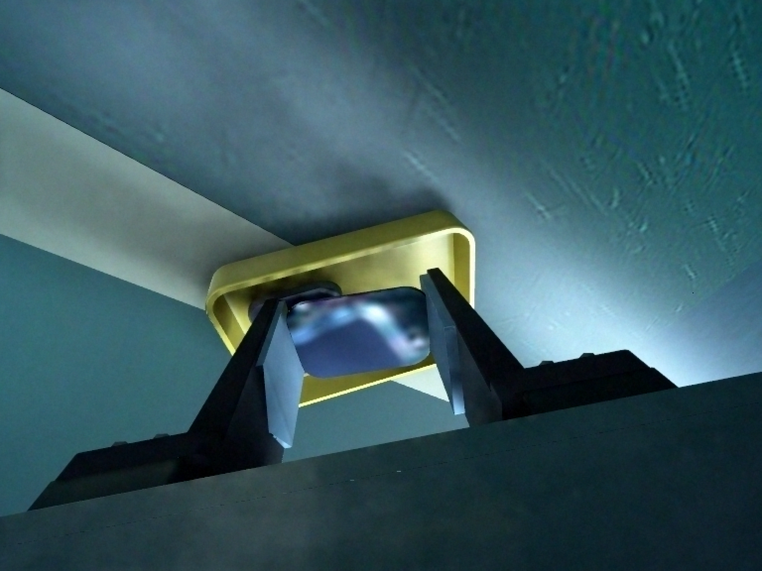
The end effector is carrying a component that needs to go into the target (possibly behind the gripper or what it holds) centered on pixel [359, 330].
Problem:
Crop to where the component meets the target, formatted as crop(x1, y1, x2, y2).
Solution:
crop(90, 40, 560, 510)
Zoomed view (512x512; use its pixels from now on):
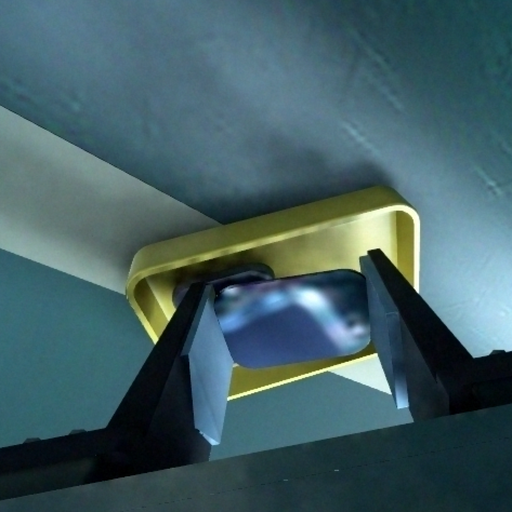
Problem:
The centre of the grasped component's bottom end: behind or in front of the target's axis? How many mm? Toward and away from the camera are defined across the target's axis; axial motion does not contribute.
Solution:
in front, 9.1 mm
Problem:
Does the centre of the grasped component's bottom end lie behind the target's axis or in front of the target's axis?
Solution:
in front
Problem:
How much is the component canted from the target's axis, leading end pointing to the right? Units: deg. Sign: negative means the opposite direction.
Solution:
8
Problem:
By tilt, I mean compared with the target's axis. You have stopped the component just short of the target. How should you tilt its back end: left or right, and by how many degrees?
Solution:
Right, 8°
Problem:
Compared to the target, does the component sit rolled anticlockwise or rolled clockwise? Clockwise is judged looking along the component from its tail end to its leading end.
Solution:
clockwise
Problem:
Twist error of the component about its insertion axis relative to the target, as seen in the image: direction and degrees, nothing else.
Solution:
clockwise 2°
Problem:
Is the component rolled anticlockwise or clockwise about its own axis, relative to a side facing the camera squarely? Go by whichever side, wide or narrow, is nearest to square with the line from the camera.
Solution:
anticlockwise
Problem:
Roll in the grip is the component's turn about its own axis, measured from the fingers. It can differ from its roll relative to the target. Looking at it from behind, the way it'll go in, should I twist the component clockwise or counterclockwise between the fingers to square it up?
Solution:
counterclockwise
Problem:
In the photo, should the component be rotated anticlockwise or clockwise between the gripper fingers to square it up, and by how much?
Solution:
It should be rotated 2° anticlockwise between the fingers.
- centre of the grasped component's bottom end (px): (296, 319)
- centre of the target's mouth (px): (293, 316)
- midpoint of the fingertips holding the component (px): (294, 308)
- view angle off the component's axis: 46 degrees
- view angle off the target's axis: 46 degrees
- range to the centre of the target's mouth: 15.0 cm
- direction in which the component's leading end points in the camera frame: [-0.11, -0.62, 0.77]
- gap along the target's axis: 10.5 mm
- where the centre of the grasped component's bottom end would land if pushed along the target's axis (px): (290, 298)
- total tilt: 8 degrees
